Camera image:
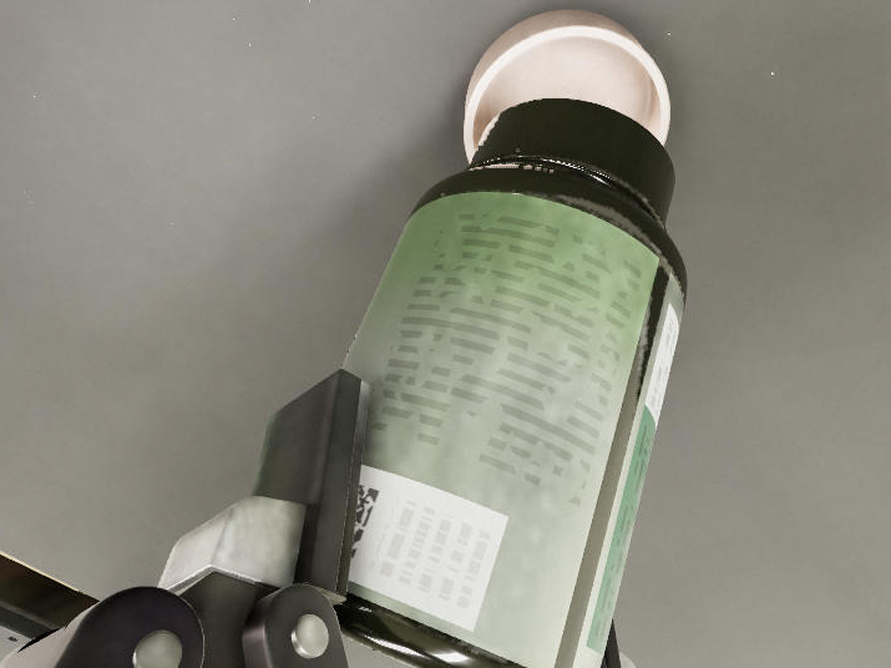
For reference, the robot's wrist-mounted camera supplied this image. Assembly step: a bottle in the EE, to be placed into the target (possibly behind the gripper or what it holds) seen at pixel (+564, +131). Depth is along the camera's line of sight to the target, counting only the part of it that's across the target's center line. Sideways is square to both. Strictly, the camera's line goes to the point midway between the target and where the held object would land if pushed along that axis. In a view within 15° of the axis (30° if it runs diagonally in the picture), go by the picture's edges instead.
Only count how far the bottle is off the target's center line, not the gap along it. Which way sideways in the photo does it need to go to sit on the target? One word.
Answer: right
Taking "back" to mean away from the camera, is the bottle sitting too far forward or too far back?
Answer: too far back
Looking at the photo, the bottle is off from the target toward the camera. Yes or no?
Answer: No
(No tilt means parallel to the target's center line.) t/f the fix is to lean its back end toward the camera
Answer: true
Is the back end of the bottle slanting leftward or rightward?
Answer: It slants leftward.
